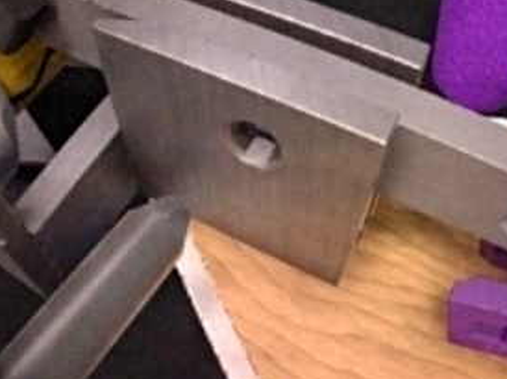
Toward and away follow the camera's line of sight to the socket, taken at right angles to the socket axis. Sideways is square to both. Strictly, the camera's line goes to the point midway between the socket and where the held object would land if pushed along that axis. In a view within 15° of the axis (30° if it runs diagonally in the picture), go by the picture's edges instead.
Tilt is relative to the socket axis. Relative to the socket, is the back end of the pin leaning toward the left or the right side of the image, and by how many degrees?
Toward the left side, 4 degrees
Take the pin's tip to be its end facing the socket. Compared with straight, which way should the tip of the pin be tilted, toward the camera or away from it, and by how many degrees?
Toward the camera, 11°
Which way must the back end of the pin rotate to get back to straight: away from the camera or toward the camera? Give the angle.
Away from the camera, 11°
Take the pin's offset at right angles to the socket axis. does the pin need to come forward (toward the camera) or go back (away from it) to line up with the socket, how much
back, 8 mm
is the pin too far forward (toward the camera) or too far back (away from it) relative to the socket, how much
too far forward, 8 mm
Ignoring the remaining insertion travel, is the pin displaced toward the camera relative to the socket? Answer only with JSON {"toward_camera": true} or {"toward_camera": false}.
{"toward_camera": true}
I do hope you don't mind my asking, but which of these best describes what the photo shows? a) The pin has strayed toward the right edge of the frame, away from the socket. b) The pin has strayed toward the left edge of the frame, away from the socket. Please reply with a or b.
b
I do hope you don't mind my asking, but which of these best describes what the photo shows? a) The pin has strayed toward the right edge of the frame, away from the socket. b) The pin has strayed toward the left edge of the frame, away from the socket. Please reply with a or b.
b
